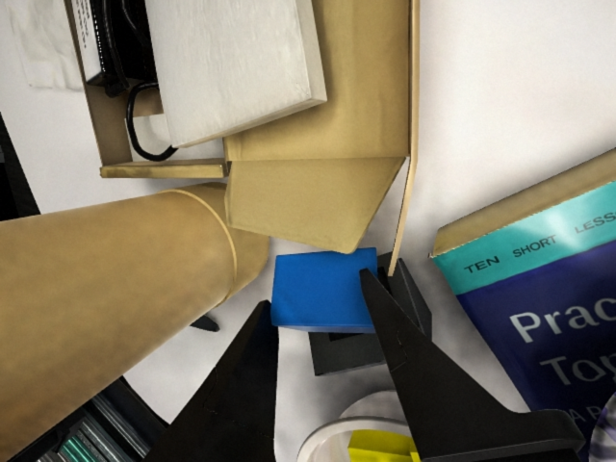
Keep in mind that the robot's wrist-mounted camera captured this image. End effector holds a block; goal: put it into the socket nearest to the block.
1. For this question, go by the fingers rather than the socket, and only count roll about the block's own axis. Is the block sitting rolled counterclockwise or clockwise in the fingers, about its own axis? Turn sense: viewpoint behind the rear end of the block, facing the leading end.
Clockwise
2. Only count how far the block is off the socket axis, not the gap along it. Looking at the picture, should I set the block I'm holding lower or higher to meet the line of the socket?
higher
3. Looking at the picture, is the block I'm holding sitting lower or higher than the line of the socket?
lower
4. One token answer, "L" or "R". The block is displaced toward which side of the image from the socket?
L
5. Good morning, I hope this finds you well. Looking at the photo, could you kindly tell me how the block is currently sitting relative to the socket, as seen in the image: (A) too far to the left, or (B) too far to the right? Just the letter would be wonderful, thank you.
A
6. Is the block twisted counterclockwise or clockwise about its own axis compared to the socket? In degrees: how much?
14° clockwise
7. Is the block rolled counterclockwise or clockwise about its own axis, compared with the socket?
Clockwise
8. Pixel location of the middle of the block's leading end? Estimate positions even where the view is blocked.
(340, 299)
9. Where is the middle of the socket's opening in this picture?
(357, 303)
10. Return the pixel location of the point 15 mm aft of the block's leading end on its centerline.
(331, 293)
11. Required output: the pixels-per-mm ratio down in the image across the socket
1.7
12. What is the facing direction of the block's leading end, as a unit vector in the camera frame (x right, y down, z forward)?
[0.38, 0.39, 0.84]
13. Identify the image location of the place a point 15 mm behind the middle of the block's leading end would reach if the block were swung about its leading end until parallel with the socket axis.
(330, 292)
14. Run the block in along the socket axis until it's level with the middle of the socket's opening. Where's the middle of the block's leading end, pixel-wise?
(353, 307)
